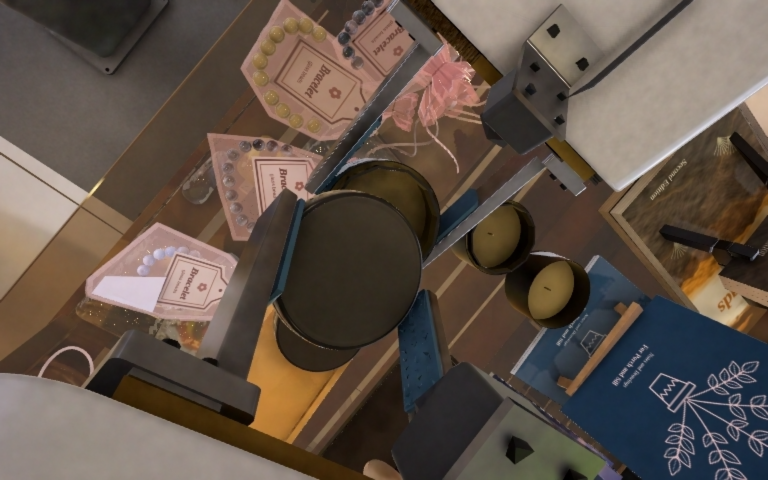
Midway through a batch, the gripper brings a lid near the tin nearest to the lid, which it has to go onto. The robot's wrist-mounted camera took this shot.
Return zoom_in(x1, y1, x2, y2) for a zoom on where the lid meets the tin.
zoom_in(150, 110, 480, 440)
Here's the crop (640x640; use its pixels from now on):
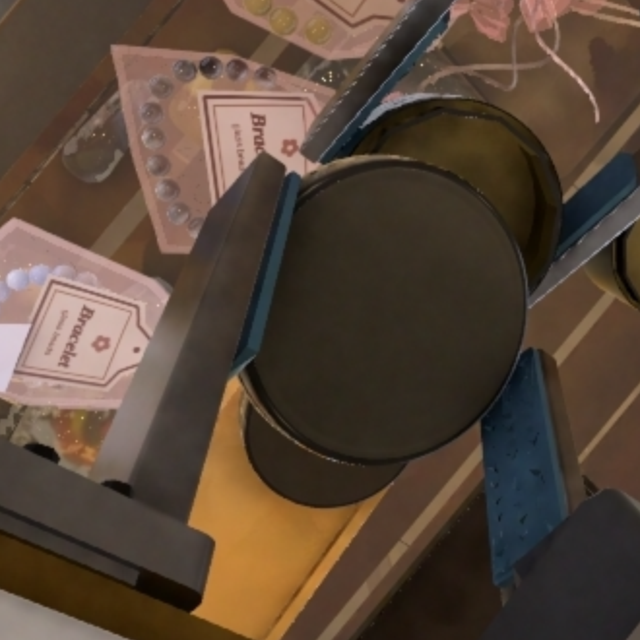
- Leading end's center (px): (379, 307)
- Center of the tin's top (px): (456, 222)
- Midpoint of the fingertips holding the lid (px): (395, 292)
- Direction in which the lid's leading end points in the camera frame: [-0.43, -0.09, 0.90]
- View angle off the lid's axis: 23 deg
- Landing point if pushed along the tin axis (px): (361, 276)
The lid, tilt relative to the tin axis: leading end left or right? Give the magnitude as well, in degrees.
Left, 12 deg
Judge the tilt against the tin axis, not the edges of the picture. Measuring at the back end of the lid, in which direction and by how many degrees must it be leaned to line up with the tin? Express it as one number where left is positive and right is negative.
+12°
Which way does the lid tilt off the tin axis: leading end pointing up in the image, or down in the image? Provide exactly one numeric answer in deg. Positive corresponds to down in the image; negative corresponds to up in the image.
5
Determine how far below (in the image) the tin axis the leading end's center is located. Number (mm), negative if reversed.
13.1
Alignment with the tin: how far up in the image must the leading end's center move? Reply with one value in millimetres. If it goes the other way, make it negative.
13.1
